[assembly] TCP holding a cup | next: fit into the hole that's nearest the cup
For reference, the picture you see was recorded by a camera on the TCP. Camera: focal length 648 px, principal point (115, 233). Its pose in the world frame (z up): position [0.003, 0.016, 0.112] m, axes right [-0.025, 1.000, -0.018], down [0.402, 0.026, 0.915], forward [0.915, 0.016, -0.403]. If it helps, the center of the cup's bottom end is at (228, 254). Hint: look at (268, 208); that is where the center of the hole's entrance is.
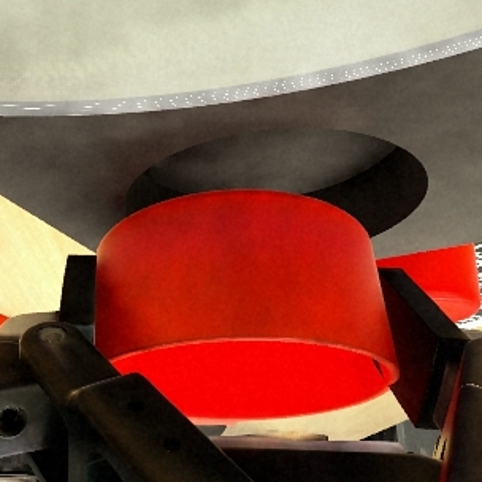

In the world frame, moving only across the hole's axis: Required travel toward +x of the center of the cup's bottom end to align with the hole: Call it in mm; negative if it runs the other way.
-5.8

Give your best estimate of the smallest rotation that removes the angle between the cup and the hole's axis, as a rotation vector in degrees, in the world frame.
[-1, 4, 0]

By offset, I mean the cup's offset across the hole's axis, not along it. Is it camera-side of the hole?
No.

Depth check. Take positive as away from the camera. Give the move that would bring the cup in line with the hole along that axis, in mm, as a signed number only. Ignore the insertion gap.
-3.2

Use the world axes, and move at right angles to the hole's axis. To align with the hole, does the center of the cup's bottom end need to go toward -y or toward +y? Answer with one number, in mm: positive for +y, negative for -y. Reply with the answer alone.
10.2

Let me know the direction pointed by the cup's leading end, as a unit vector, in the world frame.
[0.08, 0.01, -1.00]

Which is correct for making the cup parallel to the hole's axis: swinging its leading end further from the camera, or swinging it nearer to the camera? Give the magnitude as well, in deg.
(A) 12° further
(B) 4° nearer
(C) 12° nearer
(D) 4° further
B

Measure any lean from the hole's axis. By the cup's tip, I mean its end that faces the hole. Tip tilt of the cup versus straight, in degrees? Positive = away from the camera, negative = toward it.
+4°

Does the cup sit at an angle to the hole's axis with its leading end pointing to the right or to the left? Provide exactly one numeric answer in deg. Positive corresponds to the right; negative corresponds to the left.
0

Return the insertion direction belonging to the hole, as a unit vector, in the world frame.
[0.00, 0.00, -1.00]
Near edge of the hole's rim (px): (268, 129)
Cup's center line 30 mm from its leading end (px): (235, 365)
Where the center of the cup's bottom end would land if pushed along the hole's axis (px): (226, 216)
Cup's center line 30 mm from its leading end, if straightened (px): (234, 367)
